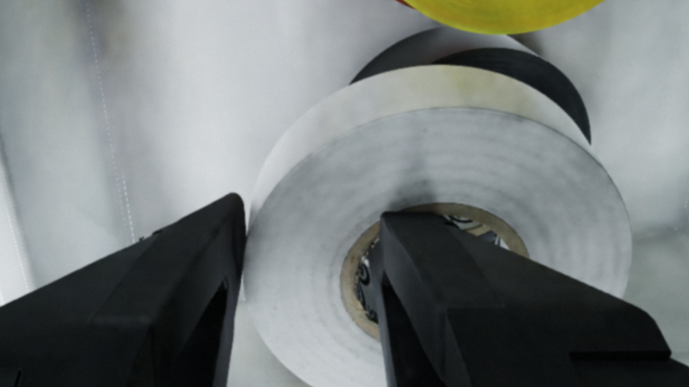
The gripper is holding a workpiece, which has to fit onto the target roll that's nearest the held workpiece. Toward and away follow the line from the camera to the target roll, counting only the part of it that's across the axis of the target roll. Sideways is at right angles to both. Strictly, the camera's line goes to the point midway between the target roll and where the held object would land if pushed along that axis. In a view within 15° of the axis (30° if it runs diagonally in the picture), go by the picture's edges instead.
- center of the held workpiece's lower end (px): (424, 228)
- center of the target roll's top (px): (469, 178)
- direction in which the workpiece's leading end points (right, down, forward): [0.01, -0.55, 0.84]
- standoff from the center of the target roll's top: 24.2 mm
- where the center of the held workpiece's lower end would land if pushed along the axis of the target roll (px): (389, 178)
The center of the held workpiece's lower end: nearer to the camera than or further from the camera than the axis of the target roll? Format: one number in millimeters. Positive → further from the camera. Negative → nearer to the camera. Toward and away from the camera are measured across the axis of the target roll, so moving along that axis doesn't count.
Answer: -14.8
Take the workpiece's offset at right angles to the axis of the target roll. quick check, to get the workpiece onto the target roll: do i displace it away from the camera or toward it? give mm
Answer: away from the camera, 14.8 mm
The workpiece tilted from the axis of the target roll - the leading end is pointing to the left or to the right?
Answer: right
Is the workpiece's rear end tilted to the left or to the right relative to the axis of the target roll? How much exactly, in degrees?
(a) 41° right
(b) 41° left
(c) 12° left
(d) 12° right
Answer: c
